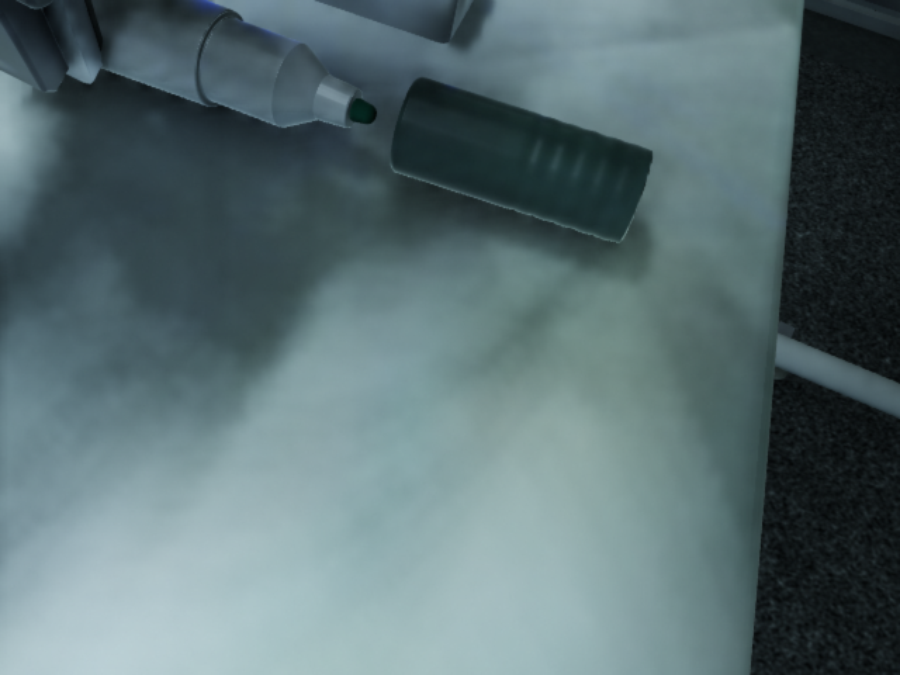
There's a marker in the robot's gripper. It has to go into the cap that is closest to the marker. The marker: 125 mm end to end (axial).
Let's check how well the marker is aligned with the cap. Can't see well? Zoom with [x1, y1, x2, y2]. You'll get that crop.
[220, 0, 510, 290]
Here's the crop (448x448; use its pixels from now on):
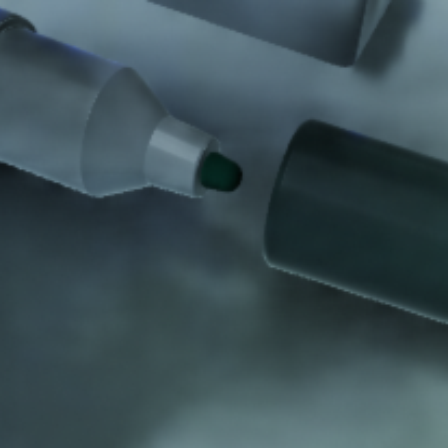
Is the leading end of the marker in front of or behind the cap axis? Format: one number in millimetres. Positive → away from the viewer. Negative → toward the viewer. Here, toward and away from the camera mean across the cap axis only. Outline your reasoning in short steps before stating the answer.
Leading end at (239, 180), cap at (287, 192)
Gap along the axis ≈ 5.2 mm
Pushed straight in, it lands at (283, 194)
Its miss has a component of 3.7 px toward the viewer
Scale that way ≈ 1.77 px/mm
Offset = 3.7 / 1.77 = 2.1 mm
Final answer: -2.1
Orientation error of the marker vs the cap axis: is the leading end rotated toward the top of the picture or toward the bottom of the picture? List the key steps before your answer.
Leading end at (239, 180)
20 mm back along its center line: (83, 121)
If it were straight, that would be at (76, 127)
The difference has a component of 7.9 px toward the top of the picture
At about 9.0 px/mm, that's 7.9 / 9.0 = 0.9 mm
Its tail end leans asin(0.9 / 20) = 3° that way, so its leading end points toward the bottom of the picture
Final answer: down
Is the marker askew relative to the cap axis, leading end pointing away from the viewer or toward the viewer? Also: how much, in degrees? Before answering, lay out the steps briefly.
Leading end at (239, 180)
20 mm back along its center line: (83, 121)
If it were straight, that would be at (76, 127)
The difference has a component of 4.9 px away from the viewer
At about 3.28 px/mm, that's 4.9 / 3.28 = 1.5 mm
Its tail end leans asin(1.5 / 20) = 4° that way, so its leading end points toward the viewer
Final answer: toward, 4°
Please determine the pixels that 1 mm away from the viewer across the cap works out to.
1.7
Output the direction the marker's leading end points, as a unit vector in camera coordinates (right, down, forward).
[0.92, 0.38, -0.13]
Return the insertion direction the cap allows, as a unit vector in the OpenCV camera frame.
[0.94, 0.32, -0.07]
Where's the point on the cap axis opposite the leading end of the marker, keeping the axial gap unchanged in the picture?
(245, 178)
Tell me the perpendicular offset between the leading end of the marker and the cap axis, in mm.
2.1 mm
